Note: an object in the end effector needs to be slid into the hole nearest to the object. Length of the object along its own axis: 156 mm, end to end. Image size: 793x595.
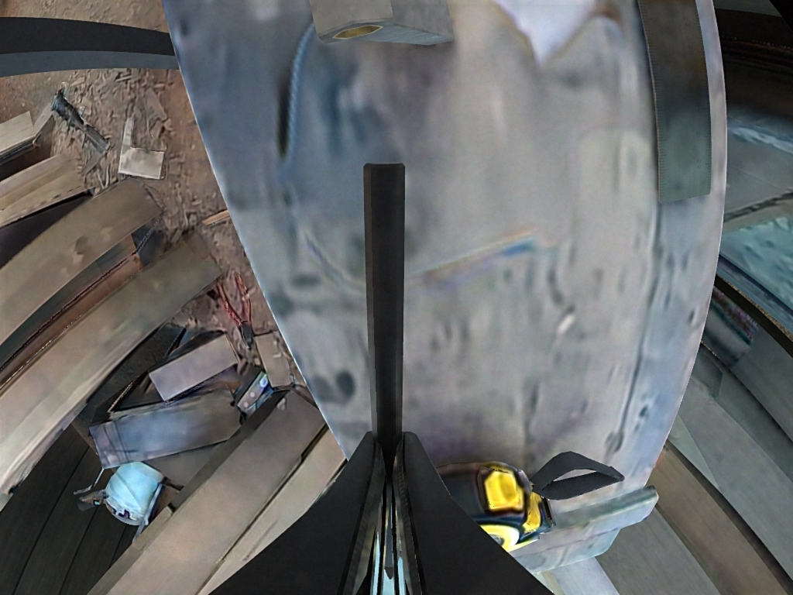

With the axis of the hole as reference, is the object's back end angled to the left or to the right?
Left
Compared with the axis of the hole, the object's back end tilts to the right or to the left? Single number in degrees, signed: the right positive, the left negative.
-11
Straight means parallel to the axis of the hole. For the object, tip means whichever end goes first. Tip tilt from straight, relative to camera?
5° away from the camera.
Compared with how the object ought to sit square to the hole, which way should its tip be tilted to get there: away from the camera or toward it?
Toward it
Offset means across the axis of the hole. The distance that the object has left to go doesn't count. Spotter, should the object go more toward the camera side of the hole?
No
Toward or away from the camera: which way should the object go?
Away from the camera
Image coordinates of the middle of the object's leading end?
[384, 162]
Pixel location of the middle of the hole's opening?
[357, 32]
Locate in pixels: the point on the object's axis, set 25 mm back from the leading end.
[385, 293]
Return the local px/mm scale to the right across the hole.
5.6
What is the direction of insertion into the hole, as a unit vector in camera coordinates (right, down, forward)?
[-0.19, -0.85, -0.49]
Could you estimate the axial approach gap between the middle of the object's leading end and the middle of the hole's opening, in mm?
25.1 mm
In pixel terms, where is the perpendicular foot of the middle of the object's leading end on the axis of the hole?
[384, 158]
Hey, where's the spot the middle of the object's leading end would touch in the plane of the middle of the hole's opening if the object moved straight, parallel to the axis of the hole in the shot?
[355, 26]
